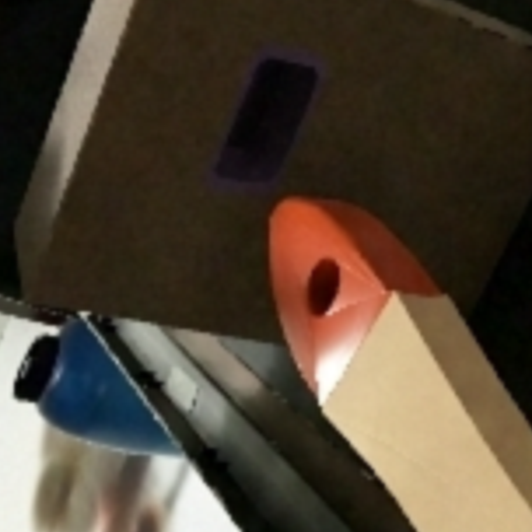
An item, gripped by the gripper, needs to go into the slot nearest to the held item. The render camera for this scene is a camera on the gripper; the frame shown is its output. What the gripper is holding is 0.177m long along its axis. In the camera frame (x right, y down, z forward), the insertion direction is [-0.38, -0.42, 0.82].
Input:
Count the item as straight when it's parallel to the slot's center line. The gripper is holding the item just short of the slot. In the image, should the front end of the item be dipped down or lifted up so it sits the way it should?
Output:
down
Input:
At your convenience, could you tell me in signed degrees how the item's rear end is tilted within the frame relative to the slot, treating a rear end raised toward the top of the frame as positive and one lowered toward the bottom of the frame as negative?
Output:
-9°
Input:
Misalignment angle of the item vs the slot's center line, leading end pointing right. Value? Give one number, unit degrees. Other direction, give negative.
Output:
-3
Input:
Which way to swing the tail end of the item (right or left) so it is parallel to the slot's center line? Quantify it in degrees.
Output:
Left, 3 degrees
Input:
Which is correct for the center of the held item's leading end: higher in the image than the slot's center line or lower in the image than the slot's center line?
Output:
Lower
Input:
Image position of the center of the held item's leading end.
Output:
[293, 209]
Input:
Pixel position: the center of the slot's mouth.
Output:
[267, 123]
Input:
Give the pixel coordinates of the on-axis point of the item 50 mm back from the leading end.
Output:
[433, 433]
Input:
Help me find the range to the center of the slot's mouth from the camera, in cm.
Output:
17.2 cm
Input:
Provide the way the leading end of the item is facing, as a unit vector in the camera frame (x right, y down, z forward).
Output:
[-0.42, -0.54, 0.73]
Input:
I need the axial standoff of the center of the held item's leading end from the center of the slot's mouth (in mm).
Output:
19.1 mm
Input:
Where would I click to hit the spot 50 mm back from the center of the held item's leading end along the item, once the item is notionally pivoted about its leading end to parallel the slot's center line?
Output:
[418, 392]
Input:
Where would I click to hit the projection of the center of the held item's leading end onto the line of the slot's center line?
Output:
[301, 167]
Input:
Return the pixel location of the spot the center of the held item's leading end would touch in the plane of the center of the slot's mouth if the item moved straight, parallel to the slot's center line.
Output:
[261, 162]
